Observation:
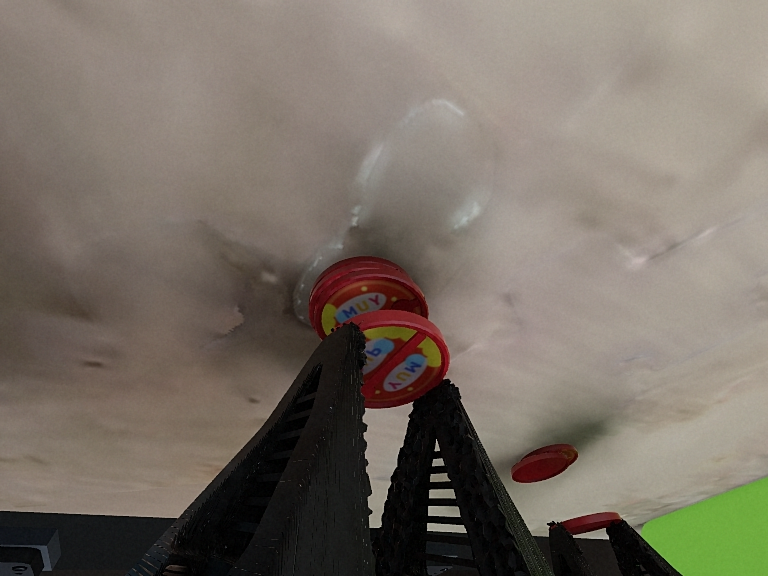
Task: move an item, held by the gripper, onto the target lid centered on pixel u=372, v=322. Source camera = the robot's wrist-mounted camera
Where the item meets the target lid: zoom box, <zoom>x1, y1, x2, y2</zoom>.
<zoom>290, 240, 500, 450</zoom>
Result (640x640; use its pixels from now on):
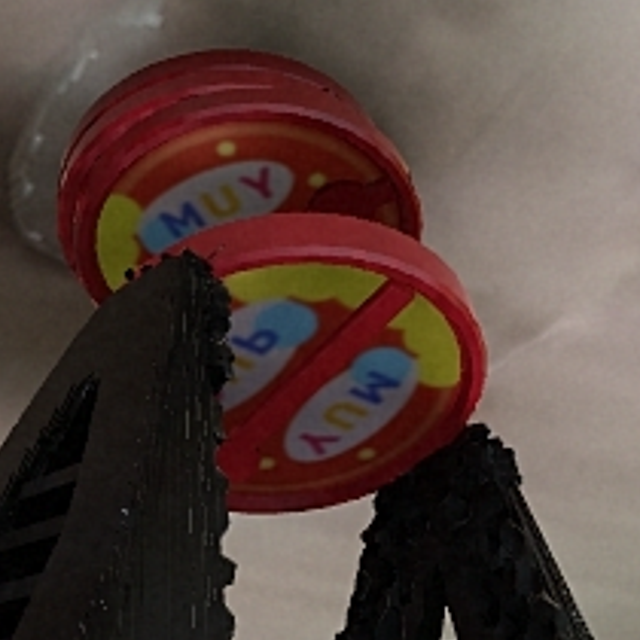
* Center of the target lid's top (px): (250, 251)
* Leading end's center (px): (285, 360)
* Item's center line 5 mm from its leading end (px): (289, 391)
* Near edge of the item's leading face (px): (271, 213)
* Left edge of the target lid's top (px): (73, 271)
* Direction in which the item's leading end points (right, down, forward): [-0.10, -0.58, 0.81]
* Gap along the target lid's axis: 17 mm
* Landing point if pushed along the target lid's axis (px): (274, 268)
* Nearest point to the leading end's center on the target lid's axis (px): (259, 344)
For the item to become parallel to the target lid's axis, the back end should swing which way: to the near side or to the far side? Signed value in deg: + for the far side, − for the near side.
1
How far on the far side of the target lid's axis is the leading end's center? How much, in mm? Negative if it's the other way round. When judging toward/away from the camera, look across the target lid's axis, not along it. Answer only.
4
